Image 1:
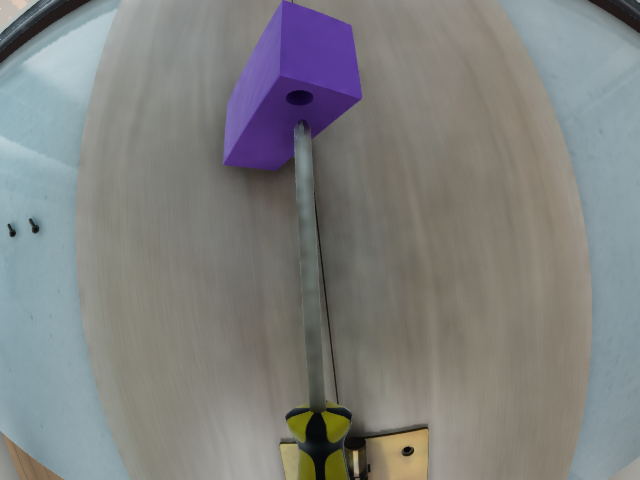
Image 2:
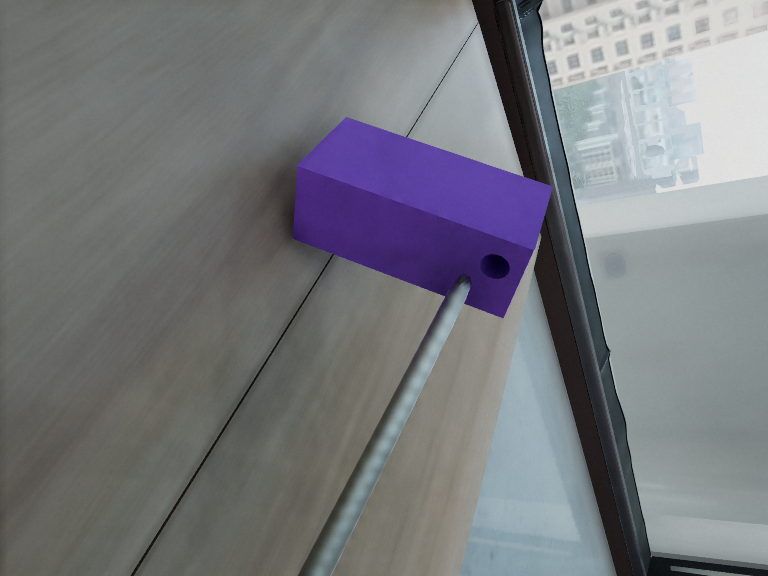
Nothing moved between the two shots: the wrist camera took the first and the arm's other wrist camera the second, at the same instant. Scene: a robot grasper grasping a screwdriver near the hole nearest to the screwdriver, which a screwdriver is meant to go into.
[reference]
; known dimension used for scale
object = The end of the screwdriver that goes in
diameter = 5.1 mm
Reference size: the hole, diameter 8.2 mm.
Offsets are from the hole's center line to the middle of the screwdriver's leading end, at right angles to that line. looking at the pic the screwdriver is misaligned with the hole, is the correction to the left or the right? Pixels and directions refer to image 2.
to the right
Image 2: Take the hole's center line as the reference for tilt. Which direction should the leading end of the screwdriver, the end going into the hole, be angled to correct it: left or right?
left
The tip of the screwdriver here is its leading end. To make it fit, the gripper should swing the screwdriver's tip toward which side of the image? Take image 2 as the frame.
Left
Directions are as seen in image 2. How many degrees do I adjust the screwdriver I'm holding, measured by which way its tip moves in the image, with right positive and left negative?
-3°
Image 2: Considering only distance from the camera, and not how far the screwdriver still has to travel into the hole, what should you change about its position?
Move it closer to the camera
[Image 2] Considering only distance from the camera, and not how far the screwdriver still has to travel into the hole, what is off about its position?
It is too far from the camera
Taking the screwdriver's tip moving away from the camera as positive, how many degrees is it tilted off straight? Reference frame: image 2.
-2°
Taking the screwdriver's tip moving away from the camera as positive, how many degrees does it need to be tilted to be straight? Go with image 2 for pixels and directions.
2°
